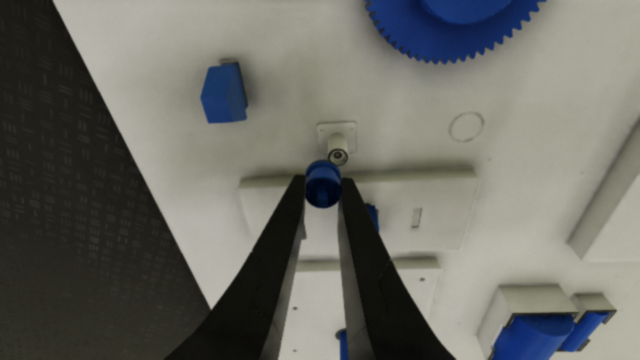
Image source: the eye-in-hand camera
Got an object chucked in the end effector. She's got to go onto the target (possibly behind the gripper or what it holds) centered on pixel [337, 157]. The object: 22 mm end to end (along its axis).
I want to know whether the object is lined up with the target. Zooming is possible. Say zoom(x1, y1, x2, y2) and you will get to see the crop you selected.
zoom(280, 130, 400, 250)
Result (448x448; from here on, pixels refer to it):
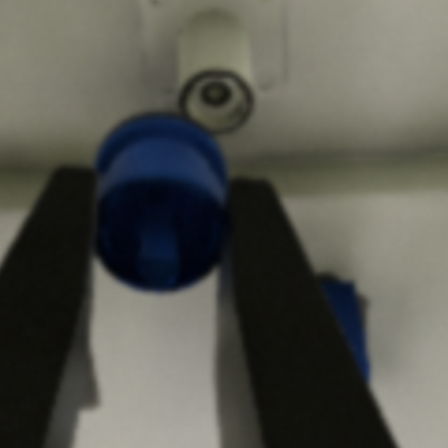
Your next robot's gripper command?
Tilt the object's rear end 10 degrees to the far side, pivoting on its leading end. Shift the object 6 mm right and 4 mm to the near side. Then push it straight on.
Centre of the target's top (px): [216, 104]
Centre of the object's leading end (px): [160, 171]
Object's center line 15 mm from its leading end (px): [159, 235]
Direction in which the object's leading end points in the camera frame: [0.01, -0.43, 0.90]
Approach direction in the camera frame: [0.03, -0.59, 0.81]
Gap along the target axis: 7 mm
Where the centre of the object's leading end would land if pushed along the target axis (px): [161, 137]
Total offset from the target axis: 8 mm
